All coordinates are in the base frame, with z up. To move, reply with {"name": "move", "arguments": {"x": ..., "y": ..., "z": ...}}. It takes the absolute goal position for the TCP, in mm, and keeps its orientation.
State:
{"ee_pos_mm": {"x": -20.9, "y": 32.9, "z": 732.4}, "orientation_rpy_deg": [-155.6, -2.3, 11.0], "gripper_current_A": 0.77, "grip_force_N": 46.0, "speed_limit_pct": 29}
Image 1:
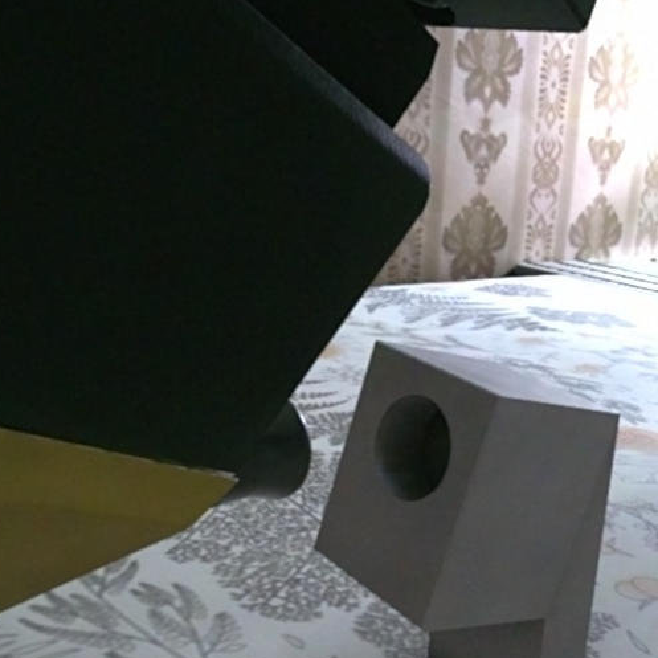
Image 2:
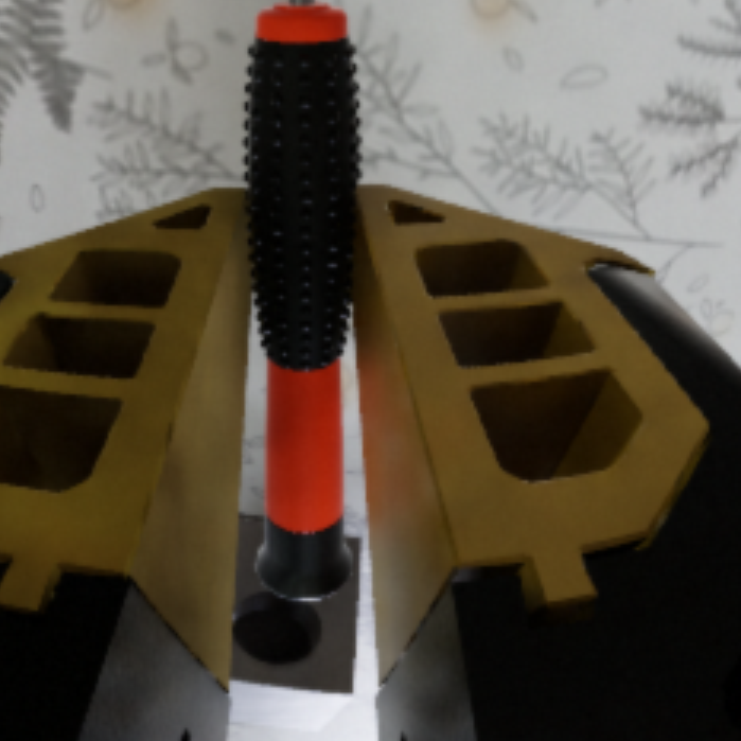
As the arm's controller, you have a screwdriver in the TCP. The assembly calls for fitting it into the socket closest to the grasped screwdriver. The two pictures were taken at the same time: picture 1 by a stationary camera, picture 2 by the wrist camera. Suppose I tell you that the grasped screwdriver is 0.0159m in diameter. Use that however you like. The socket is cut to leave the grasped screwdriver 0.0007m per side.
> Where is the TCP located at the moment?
{"x": -20.9, "y": 32.9, "z": 732.4}
